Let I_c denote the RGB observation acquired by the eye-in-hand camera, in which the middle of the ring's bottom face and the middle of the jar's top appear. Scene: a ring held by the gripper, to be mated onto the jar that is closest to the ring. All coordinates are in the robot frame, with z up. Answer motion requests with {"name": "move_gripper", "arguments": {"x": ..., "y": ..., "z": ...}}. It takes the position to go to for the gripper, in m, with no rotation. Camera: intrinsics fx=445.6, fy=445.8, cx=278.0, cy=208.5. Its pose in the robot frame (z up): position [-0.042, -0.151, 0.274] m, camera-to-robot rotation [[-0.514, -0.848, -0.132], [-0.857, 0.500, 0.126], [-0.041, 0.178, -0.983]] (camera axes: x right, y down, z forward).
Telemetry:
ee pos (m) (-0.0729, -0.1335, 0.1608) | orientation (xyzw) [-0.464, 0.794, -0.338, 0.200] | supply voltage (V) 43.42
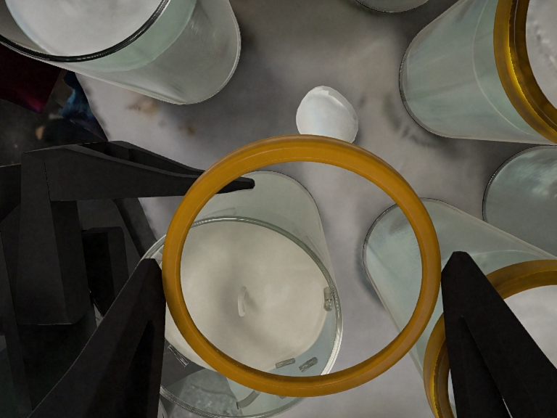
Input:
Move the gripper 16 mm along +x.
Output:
{"name": "move_gripper", "arguments": {"x": -0.0569, "y": -0.1335, "z": 0.1608}}
